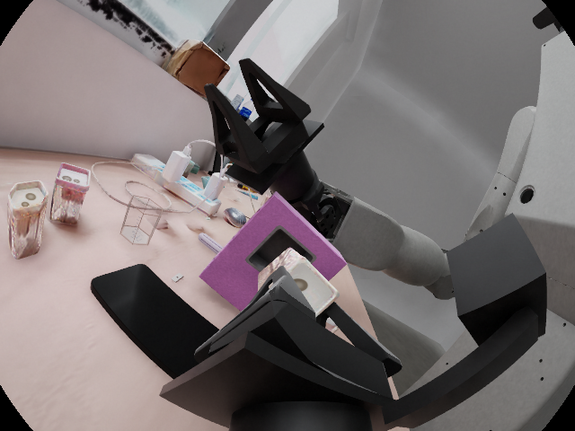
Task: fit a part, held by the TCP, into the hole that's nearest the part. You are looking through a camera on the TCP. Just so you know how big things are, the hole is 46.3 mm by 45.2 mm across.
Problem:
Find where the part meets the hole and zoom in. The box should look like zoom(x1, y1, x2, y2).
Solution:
zoom(200, 180, 340, 320)
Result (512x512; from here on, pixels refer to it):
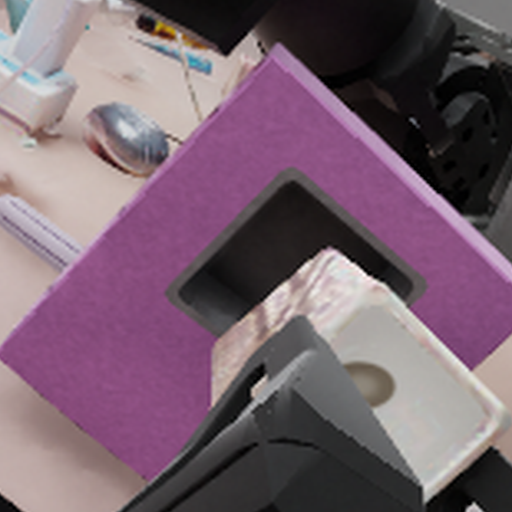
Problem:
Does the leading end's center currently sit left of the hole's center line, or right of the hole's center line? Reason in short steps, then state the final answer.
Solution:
Leading end at [321, 347], hole at [296, 291]
Gap along the axis ≈ 26.3 mm
Pushed straight in, it lands at [320, 305]
Its miss has a component of 24.0 px right
Scale that way ≈ 3.8 px/mm
Offset = 24.0 / 3.8 = 6.3 mm
Final answer: right
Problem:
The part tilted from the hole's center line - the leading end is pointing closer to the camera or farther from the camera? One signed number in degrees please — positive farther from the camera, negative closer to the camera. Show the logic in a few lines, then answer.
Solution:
Leading end at [321, 347]
10 mm back along its center line: [329, 361]
If it were straight, that would be at [322, 366]
The difference has a component of 4.1 px closer to the camera
At about 3.92 px/mm, that's 4.1 / 3.92 = 1.0 mm
Its back end leans asin(1.0 / 10) = 6° that way, so its leading end points farther from the camera
Final answer: +6
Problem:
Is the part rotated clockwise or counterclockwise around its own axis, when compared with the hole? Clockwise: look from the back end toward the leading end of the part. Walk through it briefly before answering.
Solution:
Across its leading end, its midline runs from [261, 398] to [381, 295]
Matched to the hole, that would run from [267, 403] to [375, 289]
So it's rolled about 6° clockwise
Final answer: clockwise
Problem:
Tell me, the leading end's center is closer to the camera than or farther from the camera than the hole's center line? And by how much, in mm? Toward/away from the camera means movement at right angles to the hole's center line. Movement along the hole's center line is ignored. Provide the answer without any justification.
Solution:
4.1 mm farther
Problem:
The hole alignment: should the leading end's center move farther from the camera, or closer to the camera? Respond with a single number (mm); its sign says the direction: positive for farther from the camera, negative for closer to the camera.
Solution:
-4.1
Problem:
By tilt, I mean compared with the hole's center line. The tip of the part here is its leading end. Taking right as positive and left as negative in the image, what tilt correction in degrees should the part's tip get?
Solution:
9°
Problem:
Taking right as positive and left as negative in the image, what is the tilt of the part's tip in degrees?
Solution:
-9°
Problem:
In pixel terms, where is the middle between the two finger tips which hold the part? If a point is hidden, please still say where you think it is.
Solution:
[370, 395]
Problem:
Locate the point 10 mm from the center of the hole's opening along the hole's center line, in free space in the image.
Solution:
[295, 305]
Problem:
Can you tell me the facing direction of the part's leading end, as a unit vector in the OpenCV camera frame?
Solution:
[-0.18, -0.08, 0.98]
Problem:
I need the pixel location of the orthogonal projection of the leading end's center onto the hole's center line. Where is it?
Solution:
[294, 331]
